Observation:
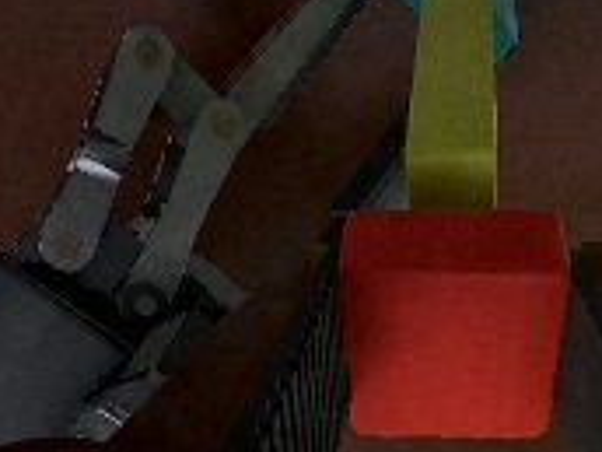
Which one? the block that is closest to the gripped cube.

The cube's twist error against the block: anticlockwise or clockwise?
The twist error is clockwise.
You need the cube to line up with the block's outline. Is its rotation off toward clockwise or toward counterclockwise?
It's off toward clockwise.
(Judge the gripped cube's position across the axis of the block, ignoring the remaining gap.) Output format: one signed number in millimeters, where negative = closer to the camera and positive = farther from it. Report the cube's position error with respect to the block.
3.4
